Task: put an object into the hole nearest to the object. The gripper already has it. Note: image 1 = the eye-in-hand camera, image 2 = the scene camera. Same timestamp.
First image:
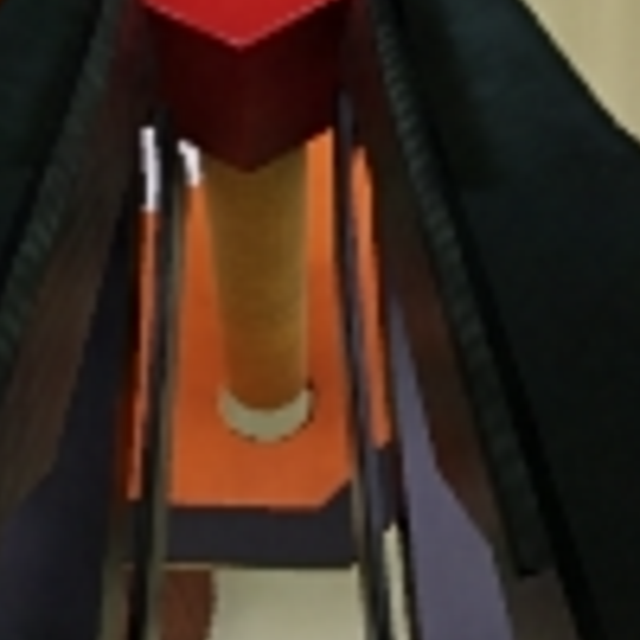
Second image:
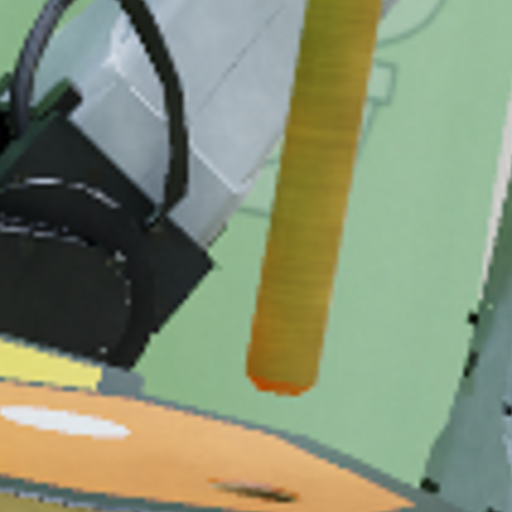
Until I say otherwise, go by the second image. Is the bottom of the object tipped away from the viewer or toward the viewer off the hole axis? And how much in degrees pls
0°

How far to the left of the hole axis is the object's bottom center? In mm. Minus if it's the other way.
-1

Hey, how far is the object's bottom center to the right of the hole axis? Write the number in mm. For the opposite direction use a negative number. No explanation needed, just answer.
1

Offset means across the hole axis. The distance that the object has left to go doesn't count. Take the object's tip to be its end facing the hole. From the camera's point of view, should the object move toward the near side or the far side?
Toward the far side.
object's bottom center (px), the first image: (266, 380)
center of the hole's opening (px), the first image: (265, 399)
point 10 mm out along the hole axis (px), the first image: (265, 370)
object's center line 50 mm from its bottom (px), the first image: (253, 168)
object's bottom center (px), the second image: (278, 391)
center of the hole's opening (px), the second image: (253, 490)
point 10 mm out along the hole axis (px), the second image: (270, 401)
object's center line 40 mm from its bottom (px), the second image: (341, 18)
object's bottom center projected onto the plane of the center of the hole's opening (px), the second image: (259, 494)
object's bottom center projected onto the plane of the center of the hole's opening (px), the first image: (267, 413)

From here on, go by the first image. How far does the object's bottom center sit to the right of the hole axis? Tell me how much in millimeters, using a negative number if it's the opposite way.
0

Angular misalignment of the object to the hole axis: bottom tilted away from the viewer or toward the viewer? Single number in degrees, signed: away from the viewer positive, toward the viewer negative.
0
